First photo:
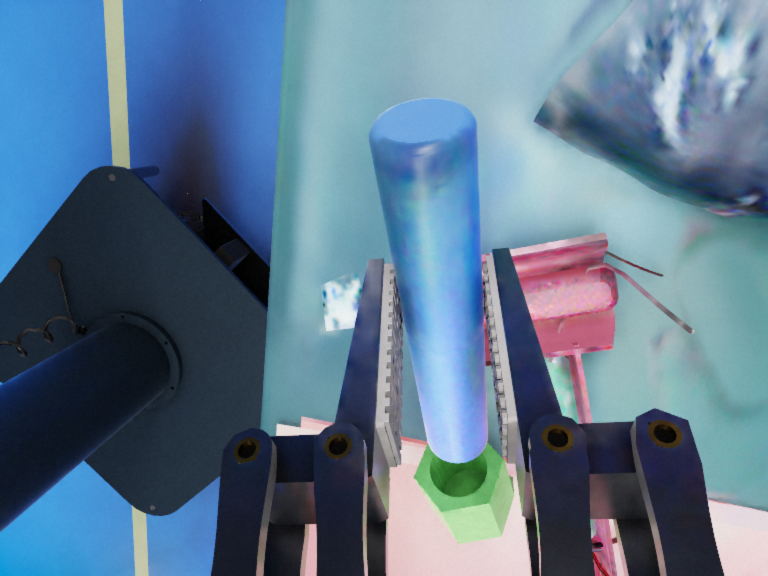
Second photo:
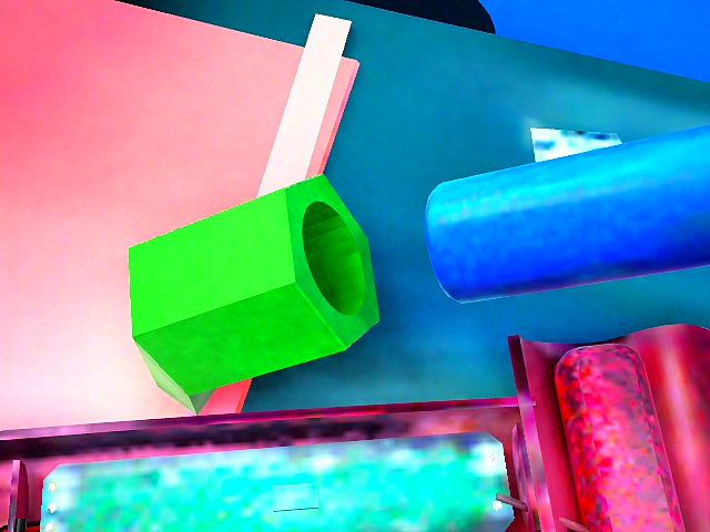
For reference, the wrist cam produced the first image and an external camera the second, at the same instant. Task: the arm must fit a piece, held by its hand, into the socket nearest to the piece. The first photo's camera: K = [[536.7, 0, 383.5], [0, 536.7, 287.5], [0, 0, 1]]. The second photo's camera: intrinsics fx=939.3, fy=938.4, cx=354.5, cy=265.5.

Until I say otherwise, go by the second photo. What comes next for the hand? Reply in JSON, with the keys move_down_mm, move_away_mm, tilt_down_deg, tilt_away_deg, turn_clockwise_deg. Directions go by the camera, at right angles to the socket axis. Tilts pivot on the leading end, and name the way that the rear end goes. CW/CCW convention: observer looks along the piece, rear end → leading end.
{"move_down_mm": -4.7, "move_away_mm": 0.3, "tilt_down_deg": -7, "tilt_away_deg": 2, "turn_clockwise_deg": 0}
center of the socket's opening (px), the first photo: [458, 468]
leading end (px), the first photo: [457, 437]
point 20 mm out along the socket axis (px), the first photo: [449, 448]
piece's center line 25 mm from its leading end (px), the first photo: [453, 404]
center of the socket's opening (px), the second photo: [334, 257]
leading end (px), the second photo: [445, 244]
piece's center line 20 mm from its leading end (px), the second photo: [541, 226]
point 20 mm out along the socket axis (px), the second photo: [418, 229]
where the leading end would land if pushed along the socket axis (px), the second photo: [341, 278]
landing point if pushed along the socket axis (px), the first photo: [467, 462]
